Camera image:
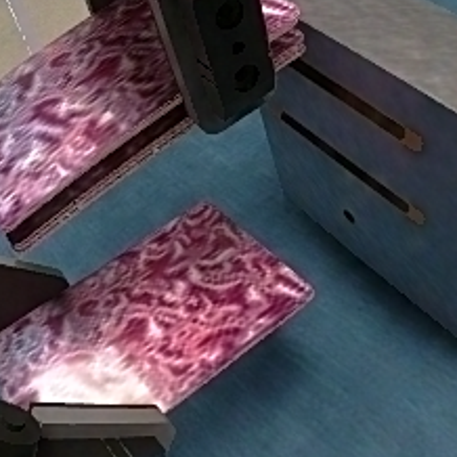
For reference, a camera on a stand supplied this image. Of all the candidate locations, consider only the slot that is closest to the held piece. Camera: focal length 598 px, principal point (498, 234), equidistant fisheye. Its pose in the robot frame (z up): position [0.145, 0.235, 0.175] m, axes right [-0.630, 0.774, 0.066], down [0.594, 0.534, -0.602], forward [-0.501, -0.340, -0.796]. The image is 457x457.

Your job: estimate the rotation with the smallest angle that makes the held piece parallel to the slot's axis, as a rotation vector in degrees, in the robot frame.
[0, 9, -1]

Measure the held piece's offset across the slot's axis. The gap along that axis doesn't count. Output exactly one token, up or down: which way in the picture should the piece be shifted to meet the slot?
up

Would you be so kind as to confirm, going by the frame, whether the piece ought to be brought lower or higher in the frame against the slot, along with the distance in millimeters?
Higher, 5.4 mm

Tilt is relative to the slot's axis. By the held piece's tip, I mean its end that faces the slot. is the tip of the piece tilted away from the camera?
yes

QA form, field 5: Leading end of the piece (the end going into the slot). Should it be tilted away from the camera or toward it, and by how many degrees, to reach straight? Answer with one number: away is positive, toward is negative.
-8°

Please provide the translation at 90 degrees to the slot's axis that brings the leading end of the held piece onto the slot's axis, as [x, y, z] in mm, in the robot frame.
[0.0, 1.0, 9.8]

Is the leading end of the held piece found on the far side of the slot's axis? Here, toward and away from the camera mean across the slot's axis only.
yes

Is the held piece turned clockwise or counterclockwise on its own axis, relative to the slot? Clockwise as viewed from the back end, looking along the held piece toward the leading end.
counterclockwise

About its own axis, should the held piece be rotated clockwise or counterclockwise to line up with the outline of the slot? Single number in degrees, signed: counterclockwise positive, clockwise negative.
-5

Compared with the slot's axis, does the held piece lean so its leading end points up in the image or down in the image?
down

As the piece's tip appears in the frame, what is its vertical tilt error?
Tip tilted down

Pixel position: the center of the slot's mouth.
(338, 157)

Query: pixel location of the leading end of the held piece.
(256, 242)

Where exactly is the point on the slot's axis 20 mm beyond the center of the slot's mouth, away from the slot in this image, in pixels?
(287, 195)

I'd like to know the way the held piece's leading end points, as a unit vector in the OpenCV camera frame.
[0.60, -0.49, 0.63]

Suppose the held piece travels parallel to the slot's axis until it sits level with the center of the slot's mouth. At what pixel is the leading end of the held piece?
(340, 177)
